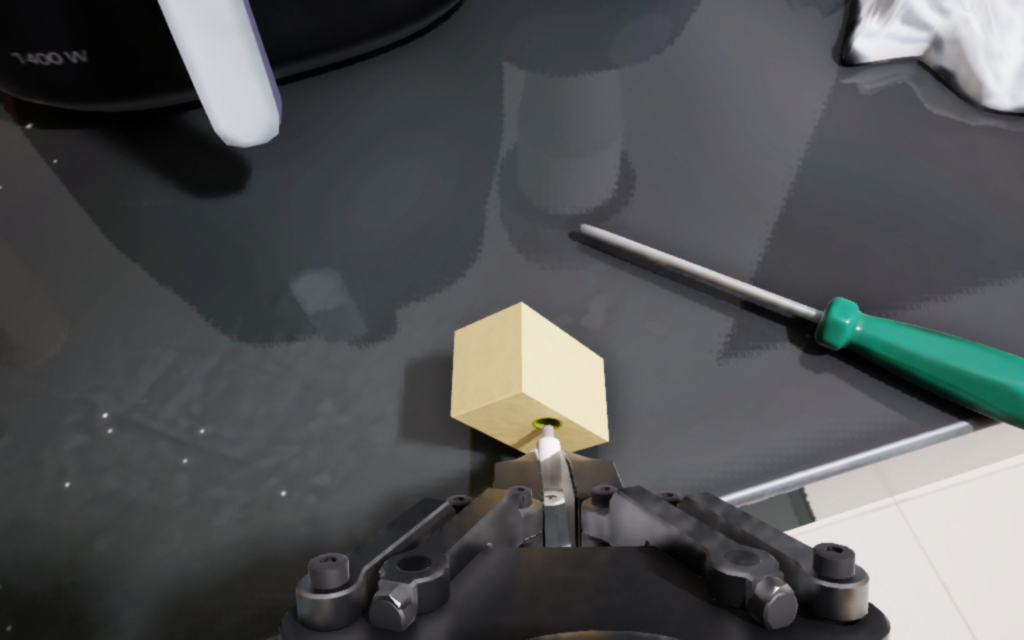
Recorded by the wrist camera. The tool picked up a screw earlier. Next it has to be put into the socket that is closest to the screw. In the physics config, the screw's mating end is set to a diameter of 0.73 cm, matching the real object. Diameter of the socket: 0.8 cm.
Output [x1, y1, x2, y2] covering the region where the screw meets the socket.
[460, 380, 610, 530]
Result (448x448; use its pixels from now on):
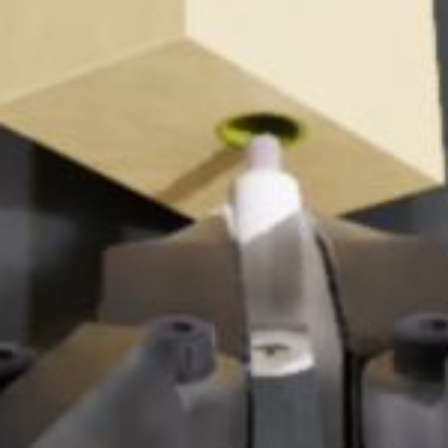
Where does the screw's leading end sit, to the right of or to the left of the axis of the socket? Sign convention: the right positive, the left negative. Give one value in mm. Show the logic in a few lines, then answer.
Leading end at [261, 139], socket at [261, 130]
Gap along the axis ≈ 0.6 mm
Pushed straight in, it lands at [261, 133]
Its miss has a component of 0.6 px to the left
Scale that way ≈ 9.71 px/mm
Offset = 0.6 / 9.71 = 0.1 mm
=> -0.1
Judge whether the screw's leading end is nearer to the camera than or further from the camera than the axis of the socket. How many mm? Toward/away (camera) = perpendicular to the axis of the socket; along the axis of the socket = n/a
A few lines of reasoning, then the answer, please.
Leading end at [261, 139], socket at [261, 130]
Gap along the axis ≈ 0.6 mm
Pushed straight in, it lands at [261, 133]
Its miss has a component of 2.8 px further from the camera
Scale that way ≈ 4.07 px/mm
Offset = 2.8 / 4.07 = 0.7 mm
=> Further, 0.7 mm
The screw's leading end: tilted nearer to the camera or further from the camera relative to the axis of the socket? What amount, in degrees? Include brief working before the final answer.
If it were straight, the screw would be seen about 66° from end-on
It's seen about 62° from end-on
Its tail end leans 66 - 62 = 4° nearer to the camera, so its leading end points further from the camera
=> Further, 4°
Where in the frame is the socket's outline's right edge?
[300, 130]
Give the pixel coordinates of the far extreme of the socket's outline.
[261, 147]
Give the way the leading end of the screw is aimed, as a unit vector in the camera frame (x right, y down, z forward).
[-0.01, -0.81, 0.58]
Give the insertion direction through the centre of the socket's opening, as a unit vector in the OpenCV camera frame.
[0.00, -0.84, 0.54]
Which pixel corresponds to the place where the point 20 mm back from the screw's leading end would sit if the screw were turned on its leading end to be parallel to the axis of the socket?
[265, 326]
